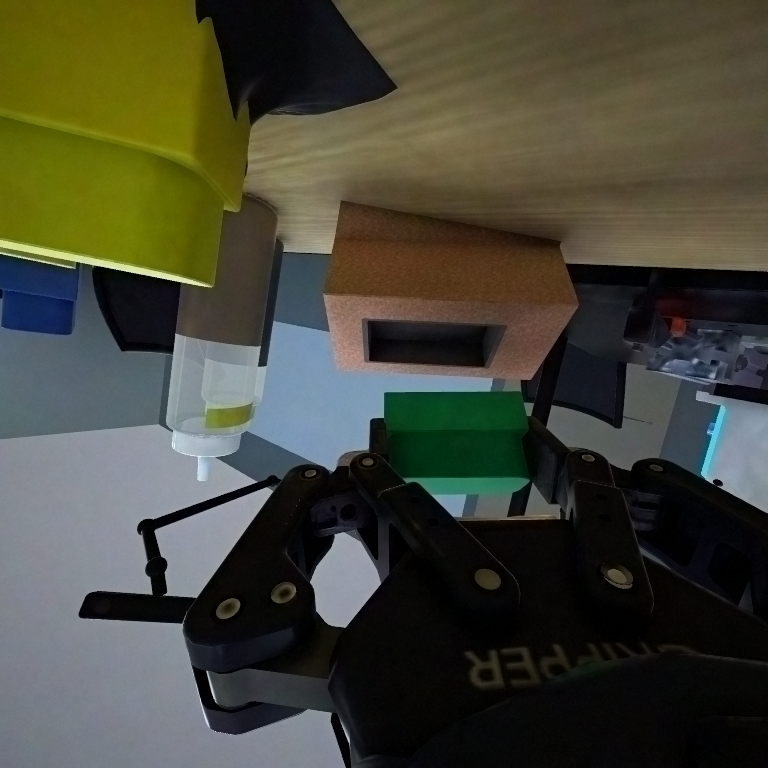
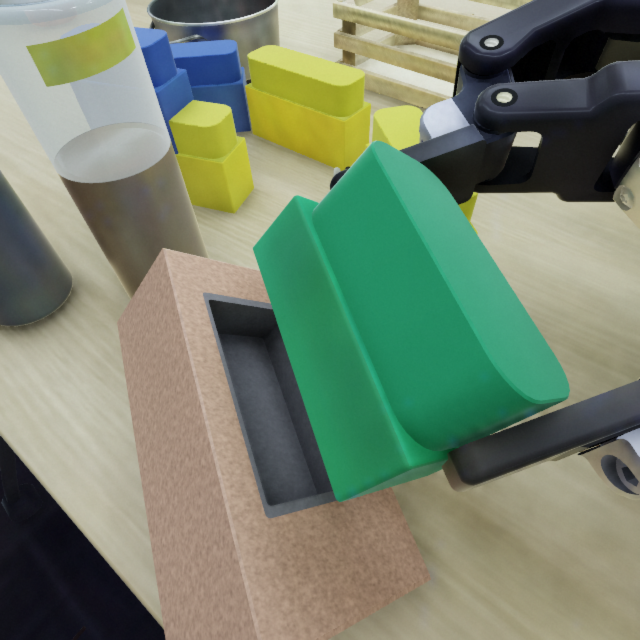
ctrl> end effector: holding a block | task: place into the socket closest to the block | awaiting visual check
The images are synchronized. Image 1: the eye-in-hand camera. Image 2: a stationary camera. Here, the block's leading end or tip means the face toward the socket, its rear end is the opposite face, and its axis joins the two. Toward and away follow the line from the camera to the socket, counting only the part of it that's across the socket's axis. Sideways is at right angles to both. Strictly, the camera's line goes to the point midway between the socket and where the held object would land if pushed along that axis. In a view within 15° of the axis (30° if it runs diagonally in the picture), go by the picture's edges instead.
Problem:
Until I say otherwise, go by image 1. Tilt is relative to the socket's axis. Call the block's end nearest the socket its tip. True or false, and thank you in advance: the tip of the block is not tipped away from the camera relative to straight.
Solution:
True
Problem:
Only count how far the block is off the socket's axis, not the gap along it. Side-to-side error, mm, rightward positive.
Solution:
7.8 mm
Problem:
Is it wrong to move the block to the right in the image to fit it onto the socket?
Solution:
Yes
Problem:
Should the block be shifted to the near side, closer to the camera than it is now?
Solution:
Yes
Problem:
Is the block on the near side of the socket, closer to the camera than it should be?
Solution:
No
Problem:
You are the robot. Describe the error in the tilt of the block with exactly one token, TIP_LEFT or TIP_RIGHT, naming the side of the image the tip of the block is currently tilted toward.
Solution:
TIP_LEFT
